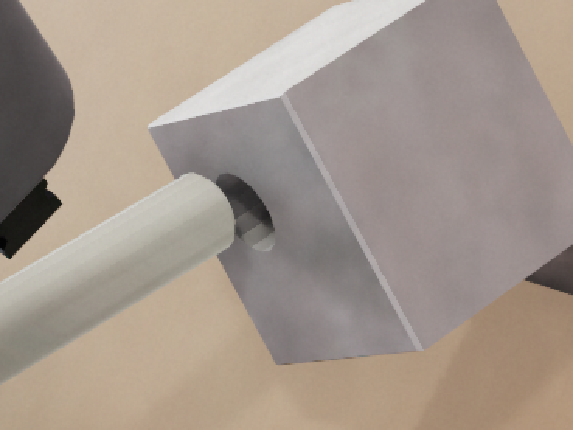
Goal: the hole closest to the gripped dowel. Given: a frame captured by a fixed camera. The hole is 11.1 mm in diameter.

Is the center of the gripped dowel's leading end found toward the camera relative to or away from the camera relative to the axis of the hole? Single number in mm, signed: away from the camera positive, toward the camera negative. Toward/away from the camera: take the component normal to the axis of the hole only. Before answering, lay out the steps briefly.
Leading end at (212, 207), hole at (244, 212)
Gap along the axis ≈ 2.2 mm
Pushed straight in, it lands at (225, 198)
Its miss has a component of 8.1 px away from the camera
Scale that way ≈ 3.65 px/mm
Offset = 8.1 / 3.65 = 2.2 mm
Answer: 2.2

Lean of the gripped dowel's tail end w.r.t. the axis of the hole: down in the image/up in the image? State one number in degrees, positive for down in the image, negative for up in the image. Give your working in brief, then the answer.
Leading end at (212, 207)
30 mm back along its center line: (24, 318)
If it were straight, that would be at (27, 329)
The difference has a component of 10.7 px up in the image
At about 8.3 px/mm, that's 10.7 / 8.3 = 1.3 mm
Its tail end leans asin(1.3 / 30) = 2° that way, so its leading end points down in the image
Answer: -2

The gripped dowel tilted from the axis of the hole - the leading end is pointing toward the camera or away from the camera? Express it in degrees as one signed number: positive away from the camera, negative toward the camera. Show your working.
If it were straight, the gripped dowel would be seen about 63° from end-on
It's seen about 61° from end-on
Its tail end leans 63 - 61 = 2° toward the camera, so its leading end points away from the camera
Answer: 2

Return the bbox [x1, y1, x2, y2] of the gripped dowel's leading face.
[185, 169, 240, 244]

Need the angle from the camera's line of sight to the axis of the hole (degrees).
63

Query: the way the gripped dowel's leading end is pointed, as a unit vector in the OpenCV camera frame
[0.75, -0.43, 0.50]
